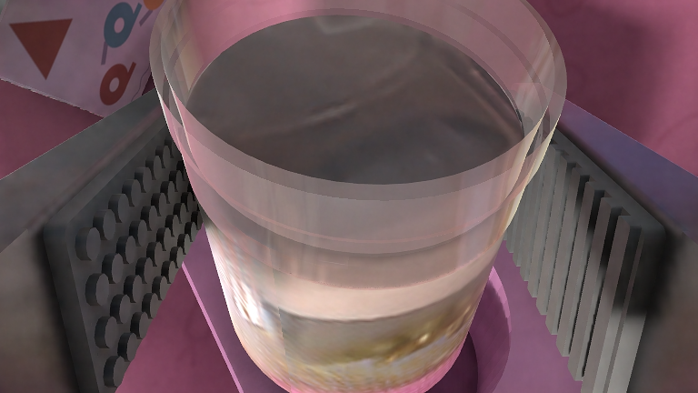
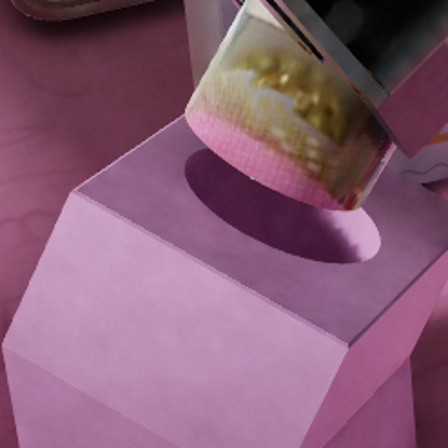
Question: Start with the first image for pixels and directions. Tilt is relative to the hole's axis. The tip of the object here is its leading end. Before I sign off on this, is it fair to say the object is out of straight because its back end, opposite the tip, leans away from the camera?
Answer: Yes
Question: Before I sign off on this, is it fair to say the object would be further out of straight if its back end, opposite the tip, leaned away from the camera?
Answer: Yes
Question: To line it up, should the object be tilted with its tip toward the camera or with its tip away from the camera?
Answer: Tilt it 6.3° with its tip away from the camera.
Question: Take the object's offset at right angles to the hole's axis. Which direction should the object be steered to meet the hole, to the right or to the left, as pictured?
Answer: It should be steered to the right.
